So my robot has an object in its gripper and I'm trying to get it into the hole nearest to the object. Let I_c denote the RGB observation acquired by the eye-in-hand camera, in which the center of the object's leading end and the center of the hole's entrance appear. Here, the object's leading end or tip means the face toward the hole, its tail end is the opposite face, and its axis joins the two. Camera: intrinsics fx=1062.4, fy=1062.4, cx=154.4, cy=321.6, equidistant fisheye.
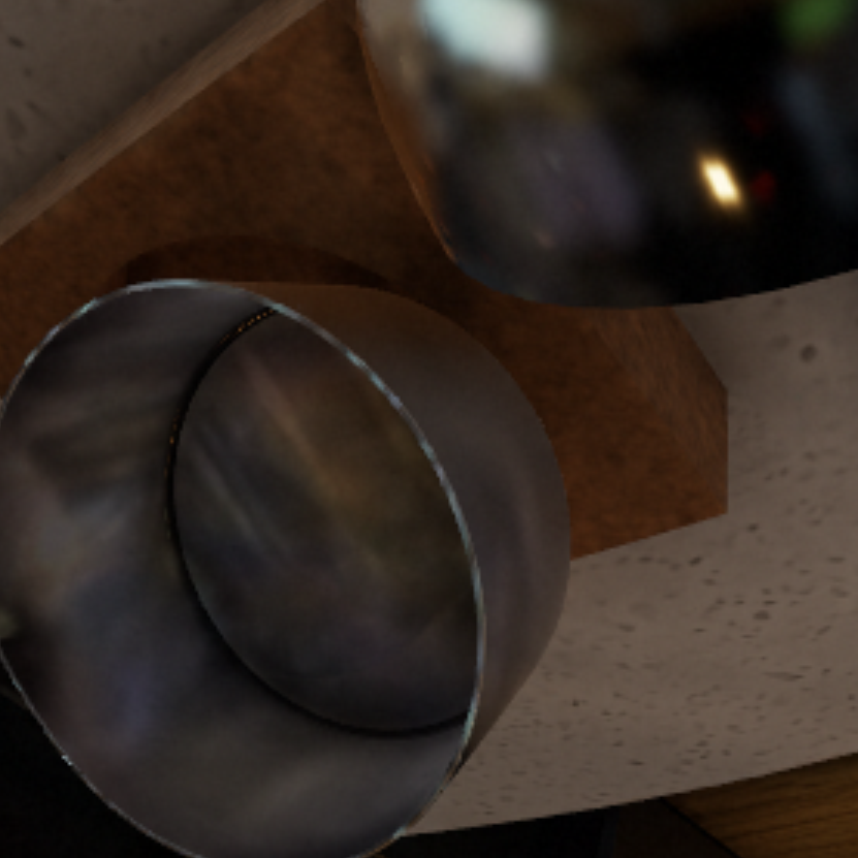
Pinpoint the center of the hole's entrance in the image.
(280, 414)
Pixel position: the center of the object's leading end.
(349, 522)
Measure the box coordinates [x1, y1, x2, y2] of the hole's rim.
[79, 235, 497, 552]
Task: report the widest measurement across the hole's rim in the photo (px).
435
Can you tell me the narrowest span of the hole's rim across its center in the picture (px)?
289
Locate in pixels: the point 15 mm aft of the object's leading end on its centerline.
(269, 560)
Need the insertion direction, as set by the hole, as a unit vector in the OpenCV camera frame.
[0.37, -0.65, 0.67]
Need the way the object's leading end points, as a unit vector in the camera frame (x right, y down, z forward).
[0.65, -0.09, 0.75]
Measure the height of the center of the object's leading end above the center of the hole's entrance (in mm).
21.5
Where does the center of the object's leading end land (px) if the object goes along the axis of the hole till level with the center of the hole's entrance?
(393, 385)
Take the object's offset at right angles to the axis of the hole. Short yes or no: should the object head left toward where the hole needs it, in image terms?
Yes
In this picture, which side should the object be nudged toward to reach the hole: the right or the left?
It should be nudged toward the left.
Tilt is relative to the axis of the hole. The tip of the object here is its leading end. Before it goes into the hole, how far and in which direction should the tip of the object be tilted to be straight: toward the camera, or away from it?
27° toward the camera
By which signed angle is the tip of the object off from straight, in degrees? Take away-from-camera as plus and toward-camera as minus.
+27°
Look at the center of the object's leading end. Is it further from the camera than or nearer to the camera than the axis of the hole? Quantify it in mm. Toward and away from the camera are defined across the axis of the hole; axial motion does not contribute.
12.2 mm nearer
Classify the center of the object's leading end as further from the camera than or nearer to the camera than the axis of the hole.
nearer
